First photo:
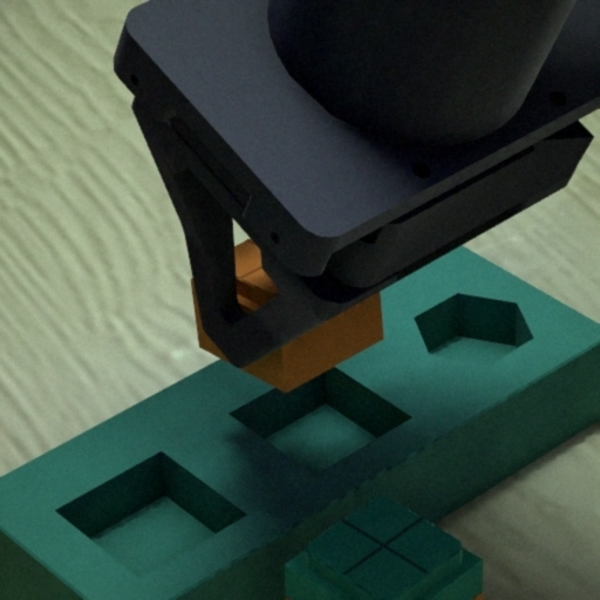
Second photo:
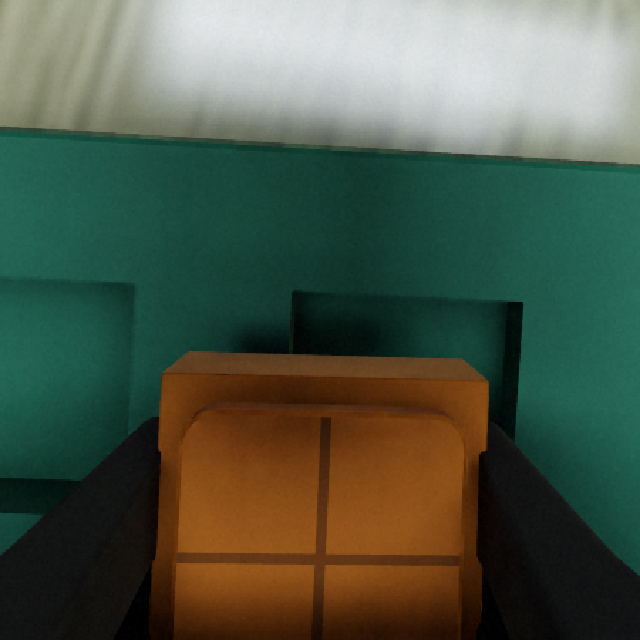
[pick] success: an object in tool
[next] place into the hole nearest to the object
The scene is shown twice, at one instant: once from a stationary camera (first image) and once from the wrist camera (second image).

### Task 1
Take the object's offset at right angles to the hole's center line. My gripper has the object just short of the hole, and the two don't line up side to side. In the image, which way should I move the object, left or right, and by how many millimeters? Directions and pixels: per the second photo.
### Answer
Right, 11 mm

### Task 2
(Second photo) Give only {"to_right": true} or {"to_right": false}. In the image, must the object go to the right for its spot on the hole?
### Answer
{"to_right": true}

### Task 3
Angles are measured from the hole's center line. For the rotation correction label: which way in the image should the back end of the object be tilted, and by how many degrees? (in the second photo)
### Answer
Left, 2°

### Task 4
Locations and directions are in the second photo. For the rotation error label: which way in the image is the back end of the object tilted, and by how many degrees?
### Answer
Right, 2°

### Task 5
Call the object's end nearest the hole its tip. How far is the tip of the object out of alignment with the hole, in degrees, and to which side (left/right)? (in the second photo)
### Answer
2 degrees, left

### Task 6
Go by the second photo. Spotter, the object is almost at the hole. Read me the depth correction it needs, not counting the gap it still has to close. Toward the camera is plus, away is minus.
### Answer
+1 mm

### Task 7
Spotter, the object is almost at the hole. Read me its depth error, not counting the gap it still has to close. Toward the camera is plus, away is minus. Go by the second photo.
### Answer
-1 mm

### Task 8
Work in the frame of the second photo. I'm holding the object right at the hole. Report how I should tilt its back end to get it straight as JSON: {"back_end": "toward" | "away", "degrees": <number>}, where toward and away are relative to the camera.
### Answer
{"back_end": "away", "degrees": 6}

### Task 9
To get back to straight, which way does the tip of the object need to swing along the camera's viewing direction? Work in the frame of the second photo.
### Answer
Toward the camera

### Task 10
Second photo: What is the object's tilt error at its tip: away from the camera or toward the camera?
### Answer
The tip is off by 6° away from the camera.
